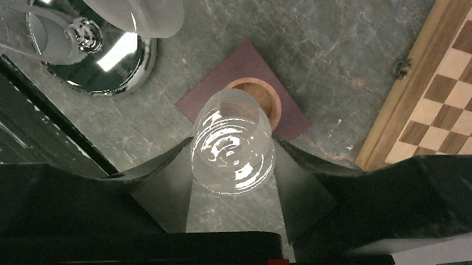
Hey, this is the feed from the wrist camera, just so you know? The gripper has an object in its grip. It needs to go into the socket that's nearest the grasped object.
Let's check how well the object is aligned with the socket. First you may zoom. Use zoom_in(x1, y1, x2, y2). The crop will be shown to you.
zoom_in(130, 20, 310, 200)
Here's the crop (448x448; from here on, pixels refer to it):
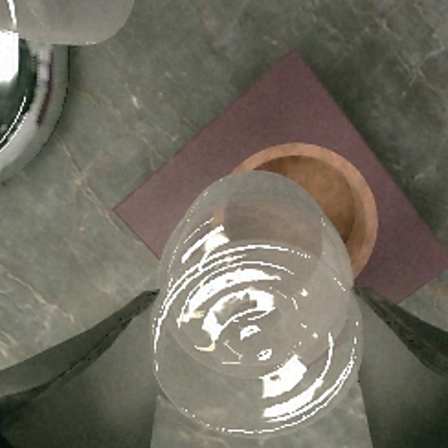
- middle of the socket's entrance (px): (294, 228)
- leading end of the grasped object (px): (255, 243)
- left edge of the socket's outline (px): (222, 228)
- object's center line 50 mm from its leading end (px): (255, 275)
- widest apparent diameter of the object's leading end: 145 px
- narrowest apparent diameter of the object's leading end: 140 px
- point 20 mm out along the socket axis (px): (297, 238)
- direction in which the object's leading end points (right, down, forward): [-0.02, -0.31, 0.95]
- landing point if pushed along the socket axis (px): (255, 237)
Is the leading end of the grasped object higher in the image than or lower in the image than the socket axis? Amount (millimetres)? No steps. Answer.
lower, 5 mm
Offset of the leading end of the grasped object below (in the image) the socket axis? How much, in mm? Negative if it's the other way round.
5
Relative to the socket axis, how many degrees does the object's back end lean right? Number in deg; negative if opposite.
1
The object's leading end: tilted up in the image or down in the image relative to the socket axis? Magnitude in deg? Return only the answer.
down, 1°
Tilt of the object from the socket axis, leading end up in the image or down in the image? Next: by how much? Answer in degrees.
down, 1°
